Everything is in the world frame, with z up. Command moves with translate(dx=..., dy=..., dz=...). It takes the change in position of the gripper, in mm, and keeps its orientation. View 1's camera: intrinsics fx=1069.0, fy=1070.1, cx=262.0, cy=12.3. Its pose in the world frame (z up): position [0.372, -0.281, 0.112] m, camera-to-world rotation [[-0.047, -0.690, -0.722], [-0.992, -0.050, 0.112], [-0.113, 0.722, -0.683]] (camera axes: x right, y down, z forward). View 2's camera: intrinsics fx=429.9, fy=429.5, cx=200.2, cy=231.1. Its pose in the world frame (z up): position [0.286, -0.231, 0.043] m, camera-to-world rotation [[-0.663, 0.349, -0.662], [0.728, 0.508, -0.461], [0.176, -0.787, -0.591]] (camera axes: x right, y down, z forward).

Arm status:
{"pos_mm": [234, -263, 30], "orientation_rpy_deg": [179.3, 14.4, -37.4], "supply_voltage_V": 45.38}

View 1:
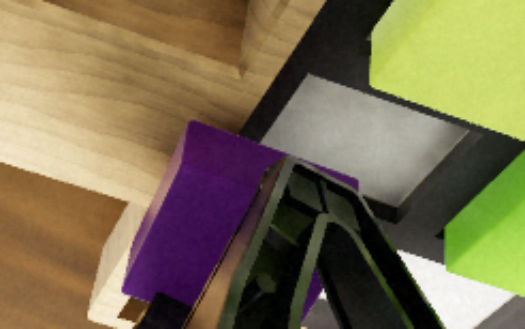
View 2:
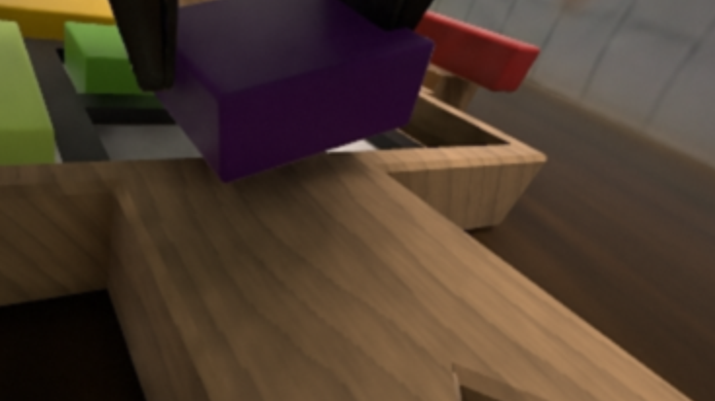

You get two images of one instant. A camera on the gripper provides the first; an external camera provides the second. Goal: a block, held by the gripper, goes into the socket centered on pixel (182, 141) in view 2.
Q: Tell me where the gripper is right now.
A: [234, -263, 30]
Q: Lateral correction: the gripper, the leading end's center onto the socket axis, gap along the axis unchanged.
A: translate(dx=-2, dy=-17, dz=0)
